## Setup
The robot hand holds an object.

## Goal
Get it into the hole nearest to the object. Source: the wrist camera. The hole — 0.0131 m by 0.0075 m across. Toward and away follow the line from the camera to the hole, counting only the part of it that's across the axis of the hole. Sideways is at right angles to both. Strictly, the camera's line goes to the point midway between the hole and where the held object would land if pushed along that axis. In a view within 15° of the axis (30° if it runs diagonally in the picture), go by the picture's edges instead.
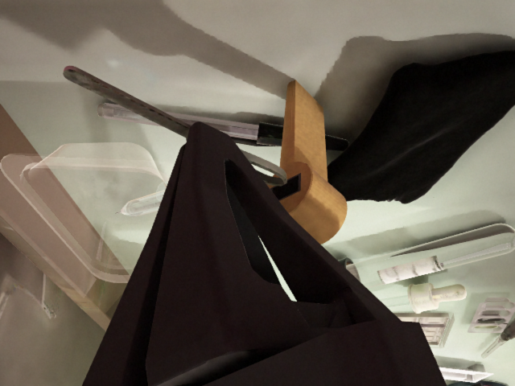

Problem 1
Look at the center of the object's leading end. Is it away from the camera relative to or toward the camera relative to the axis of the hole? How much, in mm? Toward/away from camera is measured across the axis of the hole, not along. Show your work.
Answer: Leading end at [283, 181], hole at [284, 189]
Gap along the axis ≈ 4.5 mm
Pushed straight in, it lands at [291, 187]
Its miss has a component of 3.9 px toward the camera
Scale that way ≈ 1.54 px/mm
Offset = 3.9 / 1.54 = 2.5 mm
Answer: 2.5 mm toward
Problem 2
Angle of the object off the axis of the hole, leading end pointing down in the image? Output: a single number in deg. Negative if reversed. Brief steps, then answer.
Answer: Leading end at [283, 181]
50 mm back along its center line: [173, 126]
If it were straight, that would be at [179, 97]
The difference has a component of 25.8 px down in the image
At about 3.33 px/mm, that's 25.8 / 3.33 = 7.7 mm
Its rear end leans asin(7.7 / 50) = 9° that way, so its leading end points up in the image
Answer: -9
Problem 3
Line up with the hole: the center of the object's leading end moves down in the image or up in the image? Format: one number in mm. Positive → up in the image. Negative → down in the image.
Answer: -2.2
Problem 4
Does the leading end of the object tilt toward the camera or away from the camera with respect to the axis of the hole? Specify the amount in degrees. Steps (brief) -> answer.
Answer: If it were straight, the object would be seen about 55° from end-on
It's seen about 46° from end-on
Its rear end leans 55 - 46 = 9° toward the camera, so its leading end points away from the camera
Answer: 9 degrees away
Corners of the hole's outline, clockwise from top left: [272, 188], [298, 175], [298, 190], [271, 203]
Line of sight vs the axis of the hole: 55 degrees
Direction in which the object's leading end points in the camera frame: [0.69, 0.31, 0.66]
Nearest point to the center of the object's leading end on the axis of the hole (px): [277, 183]
